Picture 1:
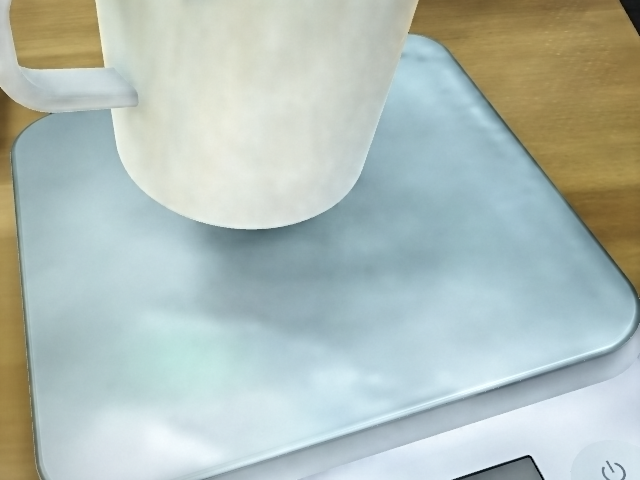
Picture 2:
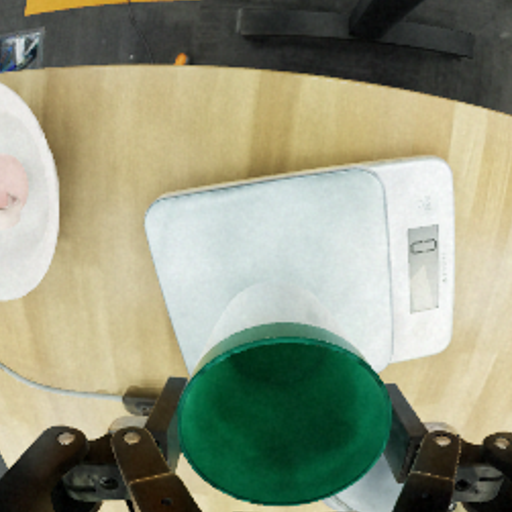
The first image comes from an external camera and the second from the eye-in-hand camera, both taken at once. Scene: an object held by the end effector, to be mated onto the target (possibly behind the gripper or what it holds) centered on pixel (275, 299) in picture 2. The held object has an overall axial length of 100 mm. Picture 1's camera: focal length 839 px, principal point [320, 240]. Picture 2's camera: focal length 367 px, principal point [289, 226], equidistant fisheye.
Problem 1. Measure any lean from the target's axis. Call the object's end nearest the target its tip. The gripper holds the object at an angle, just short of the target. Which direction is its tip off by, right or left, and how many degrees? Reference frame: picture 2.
Left, 3 degrees

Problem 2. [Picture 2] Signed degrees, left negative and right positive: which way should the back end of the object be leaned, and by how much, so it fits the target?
-3°

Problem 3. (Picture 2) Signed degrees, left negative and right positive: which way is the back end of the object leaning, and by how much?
+3°

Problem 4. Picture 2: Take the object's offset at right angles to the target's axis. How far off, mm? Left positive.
-1 mm

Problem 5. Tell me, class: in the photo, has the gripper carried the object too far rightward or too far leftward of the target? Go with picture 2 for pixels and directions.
It has carried it too far rightward.

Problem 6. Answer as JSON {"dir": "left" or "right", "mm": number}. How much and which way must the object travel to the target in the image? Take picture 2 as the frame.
{"dir": "left", "mm": 1}

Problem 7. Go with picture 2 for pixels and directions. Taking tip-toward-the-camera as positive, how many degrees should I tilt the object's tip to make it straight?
11 degrees

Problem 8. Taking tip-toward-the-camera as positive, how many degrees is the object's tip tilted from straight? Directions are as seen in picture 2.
-11 degrees

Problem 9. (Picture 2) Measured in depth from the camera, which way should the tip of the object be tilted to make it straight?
Toward the camera

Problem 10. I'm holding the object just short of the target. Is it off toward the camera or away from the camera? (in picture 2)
It's off away from the camera.
